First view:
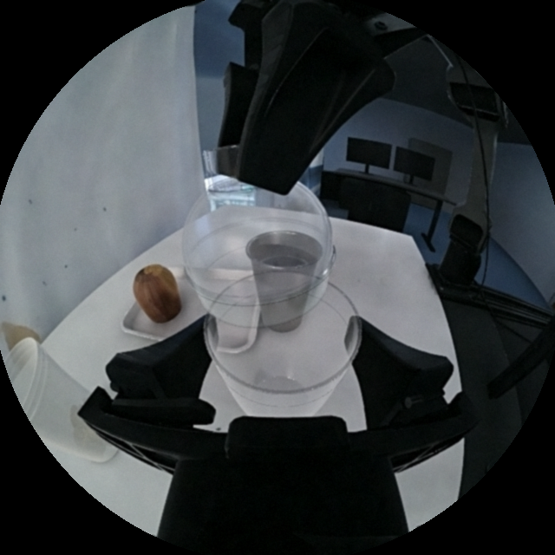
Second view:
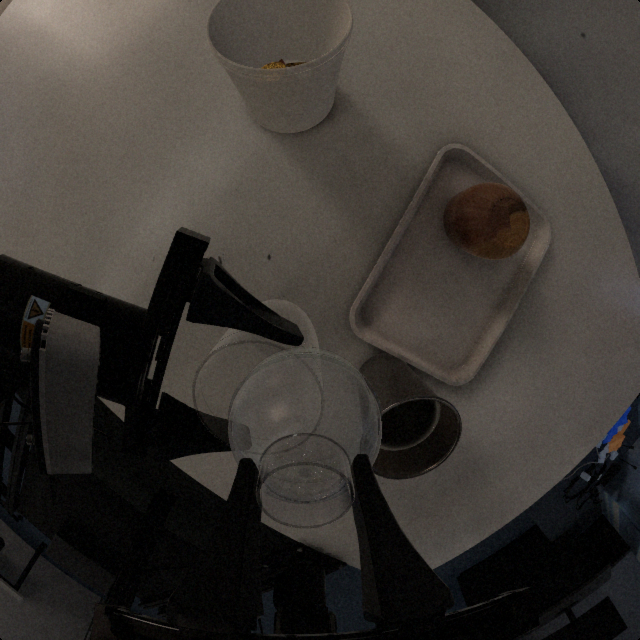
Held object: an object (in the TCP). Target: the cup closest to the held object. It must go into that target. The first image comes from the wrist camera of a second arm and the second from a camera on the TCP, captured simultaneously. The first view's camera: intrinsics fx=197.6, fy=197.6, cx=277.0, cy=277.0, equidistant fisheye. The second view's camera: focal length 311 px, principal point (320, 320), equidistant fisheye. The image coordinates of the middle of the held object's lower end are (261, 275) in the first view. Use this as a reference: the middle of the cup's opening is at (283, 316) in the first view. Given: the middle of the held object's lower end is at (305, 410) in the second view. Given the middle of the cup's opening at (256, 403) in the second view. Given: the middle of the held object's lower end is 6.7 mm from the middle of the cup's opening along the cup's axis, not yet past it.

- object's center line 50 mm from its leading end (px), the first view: (251, 195)
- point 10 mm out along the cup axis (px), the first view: (283, 303)
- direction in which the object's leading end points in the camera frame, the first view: [0.06, 0.78, 0.62]
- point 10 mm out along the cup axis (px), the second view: (254, 412)
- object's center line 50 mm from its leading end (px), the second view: (305, 460)
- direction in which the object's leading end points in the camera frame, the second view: [-0.04, -0.21, 0.98]
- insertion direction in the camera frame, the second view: [-0.03, -0.28, 0.96]
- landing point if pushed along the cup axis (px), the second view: (305, 404)
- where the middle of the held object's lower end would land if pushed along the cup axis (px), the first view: (262, 283)
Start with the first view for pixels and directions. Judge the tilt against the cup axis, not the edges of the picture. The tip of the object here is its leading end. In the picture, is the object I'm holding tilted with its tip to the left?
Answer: No
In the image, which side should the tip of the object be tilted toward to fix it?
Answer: Left
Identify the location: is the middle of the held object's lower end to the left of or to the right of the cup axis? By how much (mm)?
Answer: left, 11.8 mm
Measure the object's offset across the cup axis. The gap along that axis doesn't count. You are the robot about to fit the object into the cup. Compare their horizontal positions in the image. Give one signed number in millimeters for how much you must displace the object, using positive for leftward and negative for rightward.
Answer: -11.8 mm
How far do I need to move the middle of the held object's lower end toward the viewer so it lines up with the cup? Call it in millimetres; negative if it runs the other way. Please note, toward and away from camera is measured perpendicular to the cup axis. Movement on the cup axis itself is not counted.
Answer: 28.6
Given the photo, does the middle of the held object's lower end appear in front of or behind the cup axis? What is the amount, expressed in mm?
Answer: behind, 28.6 mm
